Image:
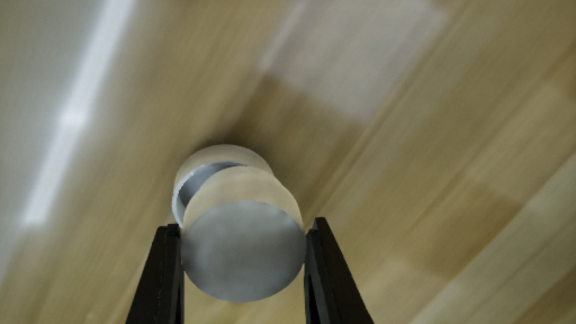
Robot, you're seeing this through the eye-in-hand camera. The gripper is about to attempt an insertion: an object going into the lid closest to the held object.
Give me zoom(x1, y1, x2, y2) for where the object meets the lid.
zoom(150, 94, 380, 324)
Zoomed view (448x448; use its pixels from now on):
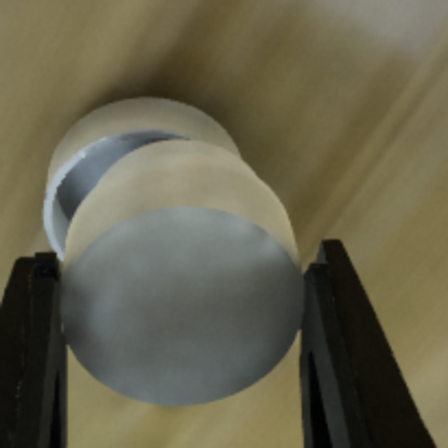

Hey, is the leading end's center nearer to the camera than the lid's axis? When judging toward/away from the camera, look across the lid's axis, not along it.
yes

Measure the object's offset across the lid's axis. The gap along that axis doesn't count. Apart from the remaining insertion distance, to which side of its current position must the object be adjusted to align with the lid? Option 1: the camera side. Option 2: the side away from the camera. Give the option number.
2

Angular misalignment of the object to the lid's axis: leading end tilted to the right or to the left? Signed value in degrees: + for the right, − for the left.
0.4

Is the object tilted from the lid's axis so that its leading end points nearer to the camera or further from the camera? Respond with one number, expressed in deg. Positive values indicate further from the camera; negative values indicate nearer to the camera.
6.1

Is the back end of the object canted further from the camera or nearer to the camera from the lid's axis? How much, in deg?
nearer, 6.1°
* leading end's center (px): (179, 221)
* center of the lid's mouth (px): (147, 218)
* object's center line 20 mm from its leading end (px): (183, 296)
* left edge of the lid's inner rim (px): (51, 222)
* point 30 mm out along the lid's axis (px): (149, 350)
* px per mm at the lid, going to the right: 6.2
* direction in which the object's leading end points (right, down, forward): [-0.11, -0.43, 0.89]
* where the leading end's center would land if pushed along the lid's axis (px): (178, 202)
